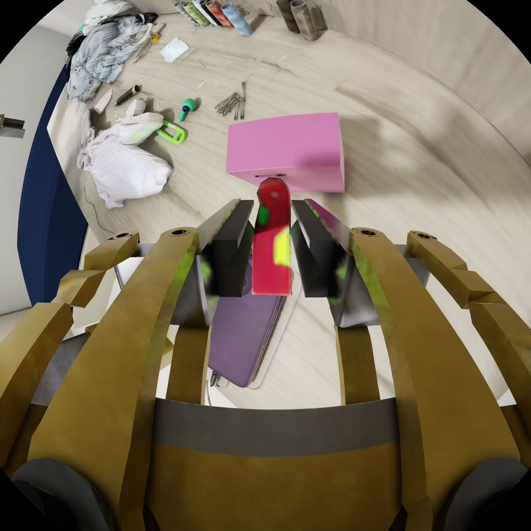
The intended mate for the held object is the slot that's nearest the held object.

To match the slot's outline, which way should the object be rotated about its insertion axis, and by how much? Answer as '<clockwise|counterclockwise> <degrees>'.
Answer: counterclockwise 18.0
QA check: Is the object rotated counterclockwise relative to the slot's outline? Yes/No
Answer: No
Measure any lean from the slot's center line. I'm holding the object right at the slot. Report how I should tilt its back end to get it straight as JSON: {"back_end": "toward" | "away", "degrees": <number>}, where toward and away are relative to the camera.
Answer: {"back_end": "away", "degrees": 8.1}
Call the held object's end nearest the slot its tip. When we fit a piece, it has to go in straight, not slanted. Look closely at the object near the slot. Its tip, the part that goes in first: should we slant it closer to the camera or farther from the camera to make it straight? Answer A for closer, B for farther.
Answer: A
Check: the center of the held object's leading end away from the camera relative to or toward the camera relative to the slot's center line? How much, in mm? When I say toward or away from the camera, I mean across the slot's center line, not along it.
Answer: Unclear from this view: probably between 14.0 mm toward and 2.0 mm toward. A closer look or another angle would help.
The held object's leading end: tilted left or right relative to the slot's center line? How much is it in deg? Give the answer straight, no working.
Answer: Left, 0.9°
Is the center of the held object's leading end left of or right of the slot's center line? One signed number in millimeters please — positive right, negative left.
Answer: 1.9
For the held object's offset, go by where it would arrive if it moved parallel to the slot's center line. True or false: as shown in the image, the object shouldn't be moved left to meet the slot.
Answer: False
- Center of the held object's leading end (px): (273, 177)
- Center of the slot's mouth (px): (270, 175)
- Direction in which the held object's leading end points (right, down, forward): [0.01, -1.00, -0.01]
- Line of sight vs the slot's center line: 76.2°
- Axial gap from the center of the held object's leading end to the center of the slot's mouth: 2.5 mm
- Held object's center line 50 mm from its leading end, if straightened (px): (271, 258)
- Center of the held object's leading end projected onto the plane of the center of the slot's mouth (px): (273, 174)
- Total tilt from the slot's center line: 8.2°
